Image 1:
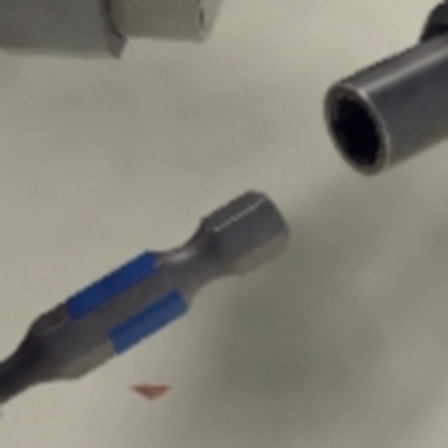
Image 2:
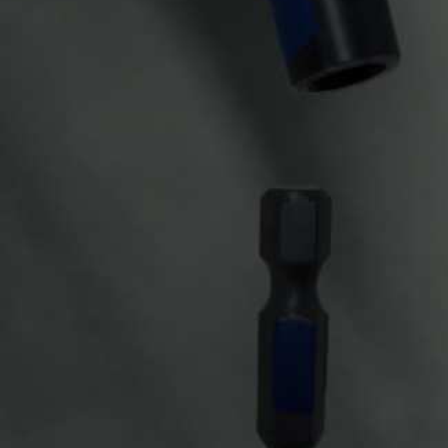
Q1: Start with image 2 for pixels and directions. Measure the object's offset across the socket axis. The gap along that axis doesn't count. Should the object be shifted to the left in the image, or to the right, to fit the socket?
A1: It should be shifted to the right.

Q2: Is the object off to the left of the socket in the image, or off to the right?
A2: It's off to the left.

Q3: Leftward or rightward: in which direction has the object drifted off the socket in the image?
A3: Leftward

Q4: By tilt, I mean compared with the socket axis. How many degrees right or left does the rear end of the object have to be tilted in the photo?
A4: 16° right.

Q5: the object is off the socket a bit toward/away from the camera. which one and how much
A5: away, 6.5 mm

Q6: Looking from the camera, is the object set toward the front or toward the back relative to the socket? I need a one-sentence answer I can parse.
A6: It is set toward the back.

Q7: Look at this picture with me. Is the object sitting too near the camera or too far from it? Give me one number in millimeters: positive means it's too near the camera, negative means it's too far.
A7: -6.5 mm

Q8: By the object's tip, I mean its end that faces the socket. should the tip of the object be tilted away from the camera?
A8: yes

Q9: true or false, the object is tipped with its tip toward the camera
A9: true

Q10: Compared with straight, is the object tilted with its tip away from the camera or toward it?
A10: It's tilted with its tip toward the camera.
